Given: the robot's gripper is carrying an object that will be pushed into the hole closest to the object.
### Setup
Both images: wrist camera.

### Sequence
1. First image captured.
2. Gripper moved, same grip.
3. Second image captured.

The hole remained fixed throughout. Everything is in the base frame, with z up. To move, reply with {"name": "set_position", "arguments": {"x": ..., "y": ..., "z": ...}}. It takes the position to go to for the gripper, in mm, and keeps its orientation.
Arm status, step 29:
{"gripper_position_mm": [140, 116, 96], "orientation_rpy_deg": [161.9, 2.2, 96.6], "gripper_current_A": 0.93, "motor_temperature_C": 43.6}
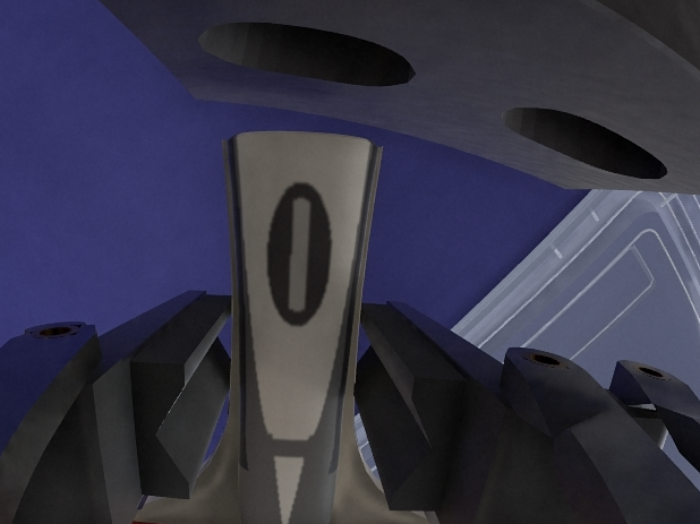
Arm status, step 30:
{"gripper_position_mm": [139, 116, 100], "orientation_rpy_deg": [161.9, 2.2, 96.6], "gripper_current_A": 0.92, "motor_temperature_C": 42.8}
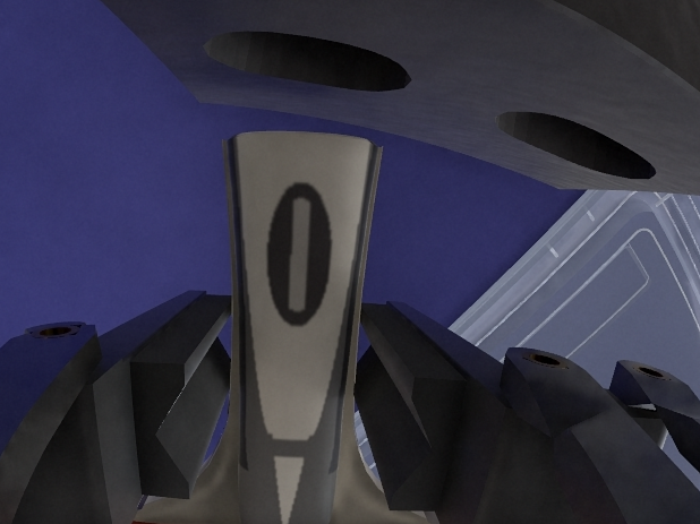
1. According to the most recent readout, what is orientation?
[161.9, 2.2, 96.6]
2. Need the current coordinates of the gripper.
[139, 116, 100]
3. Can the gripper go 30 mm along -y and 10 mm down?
{"name": "set_position", "arguments": {"x": 139, "y": 86, "z": 90}}
